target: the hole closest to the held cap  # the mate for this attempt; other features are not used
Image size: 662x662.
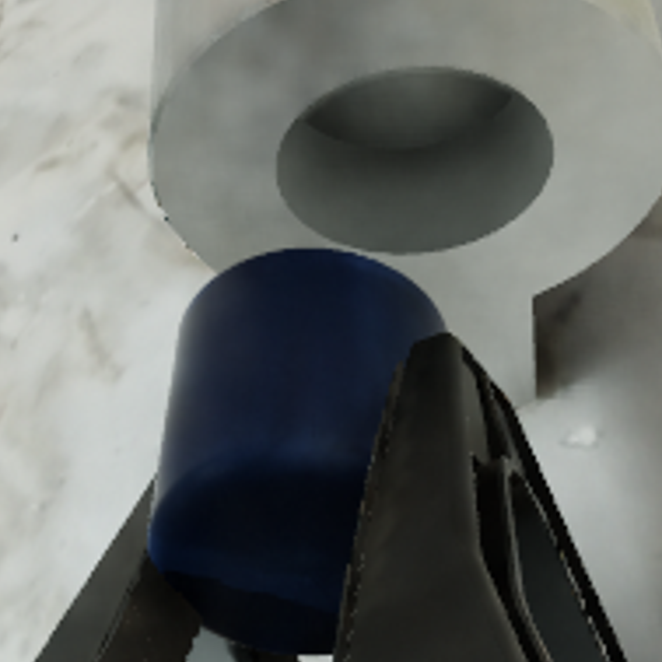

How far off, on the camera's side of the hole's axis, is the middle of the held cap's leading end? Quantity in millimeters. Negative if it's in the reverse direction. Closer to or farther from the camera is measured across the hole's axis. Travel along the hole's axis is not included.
-7.7
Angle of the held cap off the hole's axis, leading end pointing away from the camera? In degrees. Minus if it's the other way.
+11.2
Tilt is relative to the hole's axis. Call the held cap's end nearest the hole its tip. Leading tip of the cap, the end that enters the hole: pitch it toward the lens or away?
Toward the lens
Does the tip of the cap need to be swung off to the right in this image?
No.
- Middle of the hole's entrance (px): (414, 166)
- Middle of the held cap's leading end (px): (313, 350)
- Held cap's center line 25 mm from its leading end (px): (303, 565)
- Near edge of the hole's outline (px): (410, 66)
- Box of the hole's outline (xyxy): [275, 66, 553, 254]
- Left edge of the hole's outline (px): (275, 177)
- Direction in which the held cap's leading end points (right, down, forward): [0.03, -0.57, 0.82]
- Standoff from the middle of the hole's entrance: 15.6 mm
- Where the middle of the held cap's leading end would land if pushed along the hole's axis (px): (307, 225)
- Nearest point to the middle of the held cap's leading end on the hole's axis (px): (429, 292)
